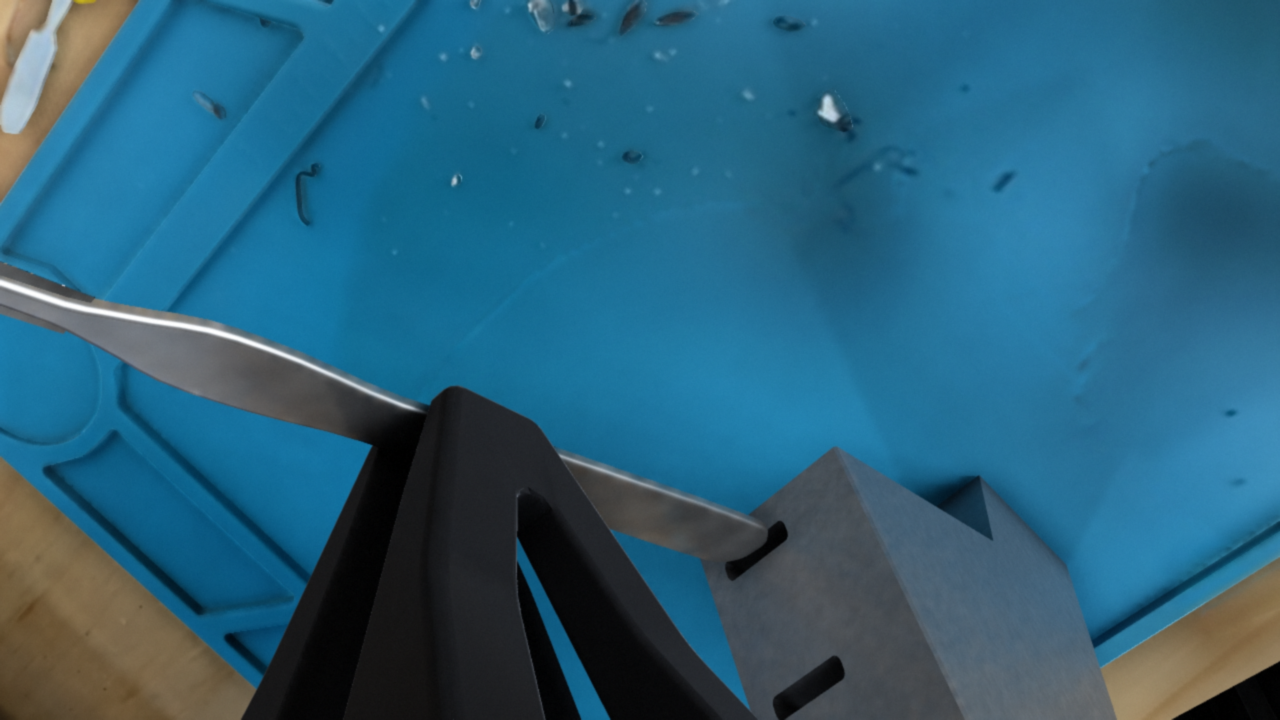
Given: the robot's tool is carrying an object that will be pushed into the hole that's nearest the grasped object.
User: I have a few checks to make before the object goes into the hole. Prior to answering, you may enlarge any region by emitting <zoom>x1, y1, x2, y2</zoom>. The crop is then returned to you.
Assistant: <zoom>570, 370, 860, 660</zoom>
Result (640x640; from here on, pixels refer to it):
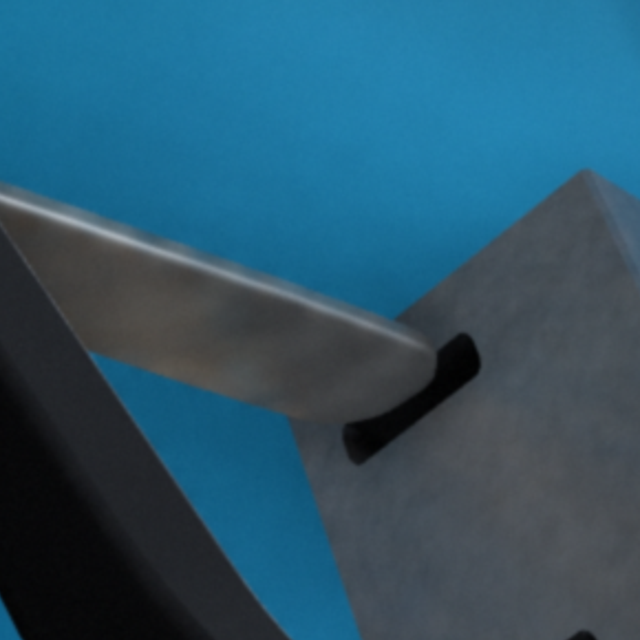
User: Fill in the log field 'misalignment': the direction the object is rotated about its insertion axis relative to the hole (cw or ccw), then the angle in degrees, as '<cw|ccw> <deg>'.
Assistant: cw 3
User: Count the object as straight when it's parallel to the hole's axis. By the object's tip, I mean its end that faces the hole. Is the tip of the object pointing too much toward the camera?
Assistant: No
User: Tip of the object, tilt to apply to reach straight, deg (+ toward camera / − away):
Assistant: 9°
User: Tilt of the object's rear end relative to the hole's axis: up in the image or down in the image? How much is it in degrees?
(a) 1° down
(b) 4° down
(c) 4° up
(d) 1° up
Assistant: b
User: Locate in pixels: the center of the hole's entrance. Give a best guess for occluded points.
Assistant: (410, 399)
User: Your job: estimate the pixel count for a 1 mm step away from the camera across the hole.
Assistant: 10.1
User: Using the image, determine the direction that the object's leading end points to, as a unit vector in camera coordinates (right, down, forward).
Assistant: [0.62, 0.31, 0.72]
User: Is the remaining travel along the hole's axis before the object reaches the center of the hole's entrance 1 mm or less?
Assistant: yes
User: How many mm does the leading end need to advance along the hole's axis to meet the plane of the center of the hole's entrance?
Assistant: 0.6 mm
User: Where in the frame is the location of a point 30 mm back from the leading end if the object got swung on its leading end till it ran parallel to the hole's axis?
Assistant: (117, 253)
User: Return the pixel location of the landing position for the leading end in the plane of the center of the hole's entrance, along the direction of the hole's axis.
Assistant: (411, 393)
